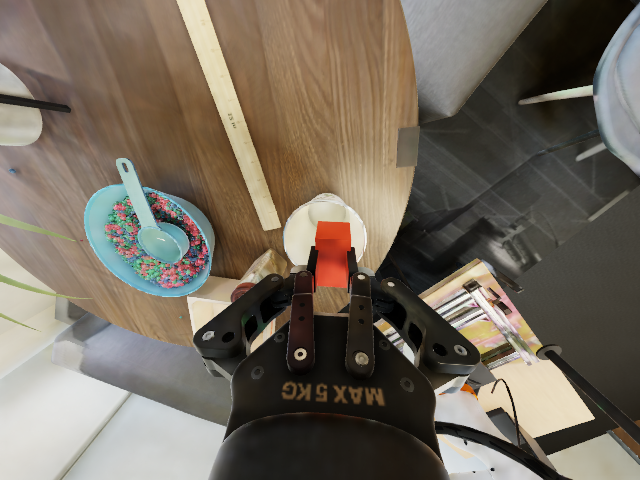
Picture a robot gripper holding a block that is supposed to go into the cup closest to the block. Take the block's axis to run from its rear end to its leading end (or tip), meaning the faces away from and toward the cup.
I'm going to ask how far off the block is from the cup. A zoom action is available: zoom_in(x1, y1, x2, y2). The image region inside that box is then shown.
zoom_in(240, 170, 410, 340)
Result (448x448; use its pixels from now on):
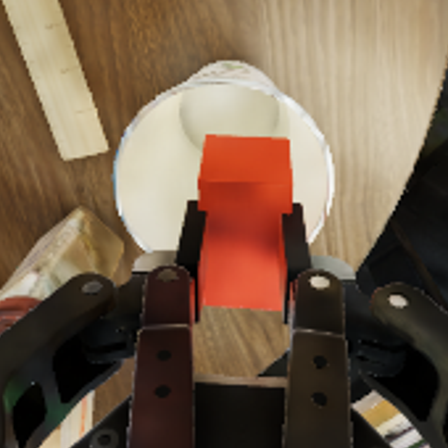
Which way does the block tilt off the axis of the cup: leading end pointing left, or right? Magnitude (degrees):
right, 1°
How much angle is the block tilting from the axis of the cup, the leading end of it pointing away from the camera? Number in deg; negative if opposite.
-11
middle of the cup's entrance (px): (222, 188)
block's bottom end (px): (246, 200)
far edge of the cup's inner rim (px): (219, 276)
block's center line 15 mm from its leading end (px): (245, 225)
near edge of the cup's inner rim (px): (225, 83)
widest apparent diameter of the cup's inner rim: 209 px
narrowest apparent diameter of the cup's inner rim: 190 px
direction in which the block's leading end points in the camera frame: [0.07, -0.57, 0.82]
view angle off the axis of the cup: 24°
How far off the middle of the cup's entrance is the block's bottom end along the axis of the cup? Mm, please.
Can't tell exactly from this far: roughly 5 to 26 mm. A closer look would settle it.
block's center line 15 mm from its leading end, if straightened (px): (246, 218)
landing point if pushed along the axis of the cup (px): (245, 190)
